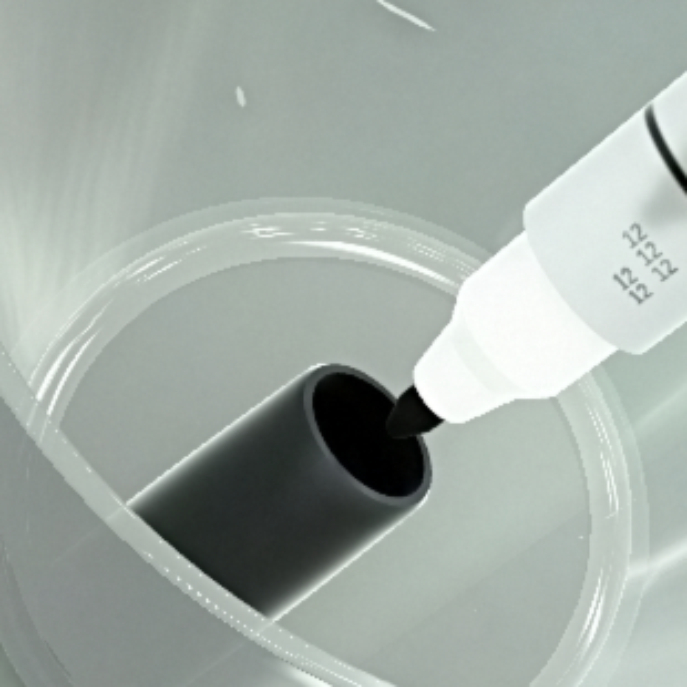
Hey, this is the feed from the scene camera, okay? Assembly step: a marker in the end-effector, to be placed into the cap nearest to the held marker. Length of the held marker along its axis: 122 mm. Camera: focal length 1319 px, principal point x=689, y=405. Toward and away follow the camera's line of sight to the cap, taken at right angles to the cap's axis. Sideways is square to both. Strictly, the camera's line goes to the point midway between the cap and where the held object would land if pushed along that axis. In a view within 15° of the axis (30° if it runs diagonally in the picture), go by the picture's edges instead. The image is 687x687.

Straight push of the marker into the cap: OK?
Yes. It's lined up and straight, so slide it straight in.
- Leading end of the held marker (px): x=390, y=432
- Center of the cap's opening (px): x=370, y=434
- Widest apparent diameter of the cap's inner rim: 148 px
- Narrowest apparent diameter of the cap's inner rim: 80 px
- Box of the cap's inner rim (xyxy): [312, 372, 424, 497]
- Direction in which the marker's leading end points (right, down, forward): [-0.76, 0.55, 0.34]

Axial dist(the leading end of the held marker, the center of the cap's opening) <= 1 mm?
No
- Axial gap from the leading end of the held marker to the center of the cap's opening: 3 mm
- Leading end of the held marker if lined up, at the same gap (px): x=391, y=418
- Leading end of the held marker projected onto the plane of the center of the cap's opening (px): x=369, y=448
